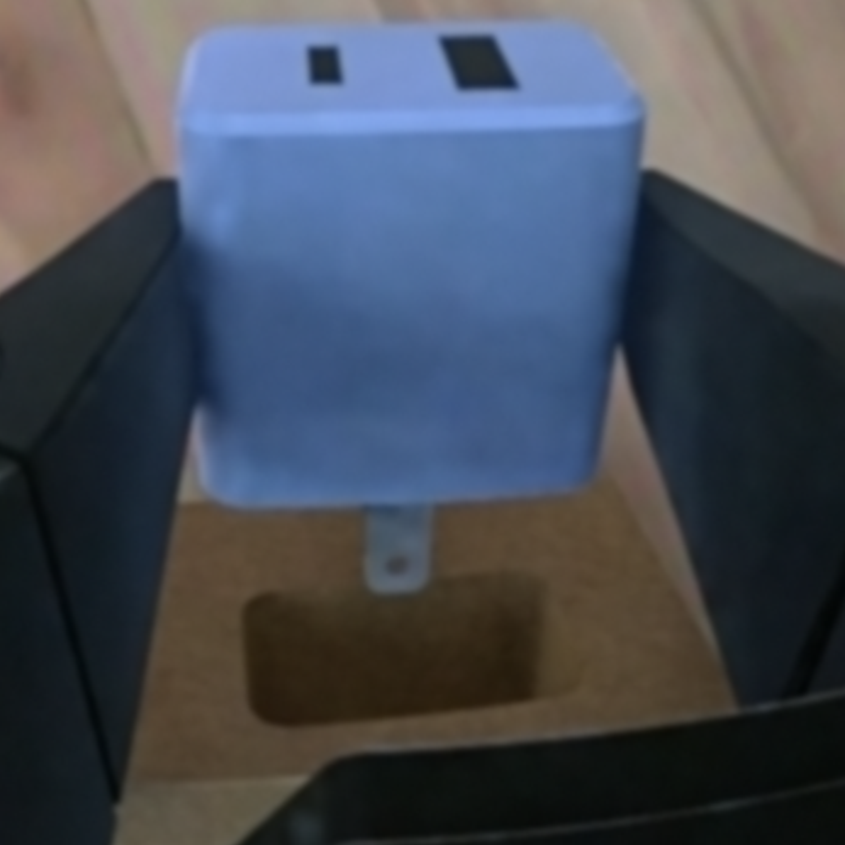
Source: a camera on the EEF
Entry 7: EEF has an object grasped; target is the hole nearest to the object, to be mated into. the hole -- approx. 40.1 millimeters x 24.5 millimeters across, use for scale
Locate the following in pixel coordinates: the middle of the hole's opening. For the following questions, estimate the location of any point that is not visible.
[409, 645]

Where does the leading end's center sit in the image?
[391, 545]

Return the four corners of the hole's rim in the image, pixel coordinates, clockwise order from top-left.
[237, 592], [541, 565], [596, 691], [249, 730]

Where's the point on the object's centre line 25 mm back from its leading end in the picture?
[398, 364]

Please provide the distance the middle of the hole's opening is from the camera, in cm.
14.8 cm

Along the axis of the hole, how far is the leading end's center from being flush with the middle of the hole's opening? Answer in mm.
21 mm

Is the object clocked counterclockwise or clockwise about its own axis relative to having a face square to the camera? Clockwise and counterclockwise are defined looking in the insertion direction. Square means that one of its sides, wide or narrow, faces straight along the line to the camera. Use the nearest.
counterclockwise

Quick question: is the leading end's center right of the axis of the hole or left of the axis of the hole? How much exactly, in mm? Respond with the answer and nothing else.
3 mm left

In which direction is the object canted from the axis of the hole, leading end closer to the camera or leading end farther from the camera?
farther

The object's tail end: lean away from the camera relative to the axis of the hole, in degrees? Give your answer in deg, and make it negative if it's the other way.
-6

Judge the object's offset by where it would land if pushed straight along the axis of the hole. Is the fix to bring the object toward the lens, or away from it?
Away from the lens, 6 mm.

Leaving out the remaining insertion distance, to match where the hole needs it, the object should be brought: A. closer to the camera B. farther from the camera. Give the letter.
B

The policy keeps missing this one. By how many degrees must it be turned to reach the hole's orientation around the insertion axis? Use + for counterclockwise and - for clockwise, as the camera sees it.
4°

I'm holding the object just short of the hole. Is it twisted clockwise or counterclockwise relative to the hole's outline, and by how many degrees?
Clockwise, 4 degrees.
